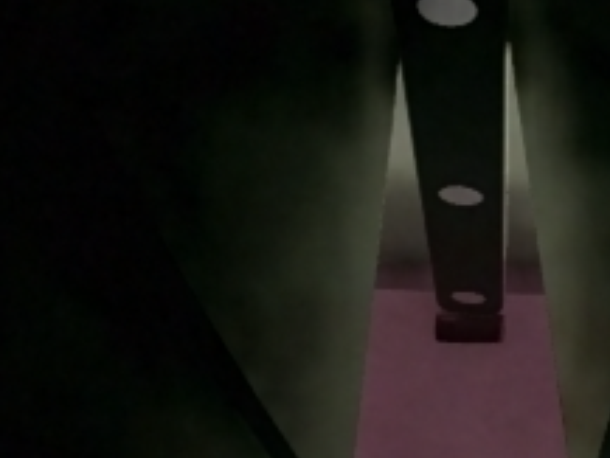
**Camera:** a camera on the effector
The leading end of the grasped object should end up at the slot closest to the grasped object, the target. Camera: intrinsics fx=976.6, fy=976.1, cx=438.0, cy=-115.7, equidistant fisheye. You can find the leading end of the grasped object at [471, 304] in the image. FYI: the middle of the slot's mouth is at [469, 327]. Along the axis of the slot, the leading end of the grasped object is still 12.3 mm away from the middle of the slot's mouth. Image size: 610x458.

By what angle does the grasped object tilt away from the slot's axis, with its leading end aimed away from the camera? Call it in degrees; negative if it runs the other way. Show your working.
If it were straight, the grasped object would be seen about 24° from end-on
It's seen about 19° from end-on
Its back end leans 24 - 19 = 5° towards the camera, so its leading end points away from the camera
So: 5

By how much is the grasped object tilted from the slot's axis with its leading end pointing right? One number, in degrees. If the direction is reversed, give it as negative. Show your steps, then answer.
Leading end at [471, 304]
50 mm back along its center line: [465, 202]
If it were straight, that would be at [487, 177]
The difference has a component of 19.0 px left
At about 6.4 px/mm, that's 19.0 / 6.4 = 3.0 mm
Its back end leans asin(3.0 / 50) = 3° that way, so its leading end points right
So: 3
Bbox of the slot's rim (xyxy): [434, 311, 505, 344]
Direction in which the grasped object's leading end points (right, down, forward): [0.05, 0.69, 0.73]
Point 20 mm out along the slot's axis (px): [475, 289]
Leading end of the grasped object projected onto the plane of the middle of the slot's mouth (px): [468, 327]
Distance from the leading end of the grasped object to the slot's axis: 0.3 mm
